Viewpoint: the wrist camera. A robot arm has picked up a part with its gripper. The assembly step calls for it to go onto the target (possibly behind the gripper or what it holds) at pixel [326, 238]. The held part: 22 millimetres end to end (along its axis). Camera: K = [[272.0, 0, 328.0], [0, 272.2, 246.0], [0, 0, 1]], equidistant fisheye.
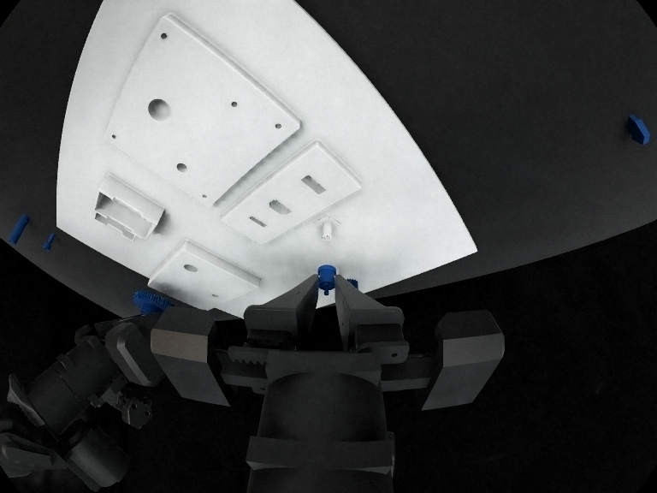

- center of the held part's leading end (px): (327, 269)
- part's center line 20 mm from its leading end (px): (326, 292)
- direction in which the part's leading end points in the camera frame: [0.02, -0.78, 0.62]
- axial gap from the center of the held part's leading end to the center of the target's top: 30.9 mm
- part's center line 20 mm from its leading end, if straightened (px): (326, 292)
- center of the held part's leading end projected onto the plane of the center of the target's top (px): (327, 238)
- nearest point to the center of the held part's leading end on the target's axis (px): (326, 269)
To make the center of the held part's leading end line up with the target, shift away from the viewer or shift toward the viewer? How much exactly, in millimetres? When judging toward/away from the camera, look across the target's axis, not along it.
toward, 0.1 mm
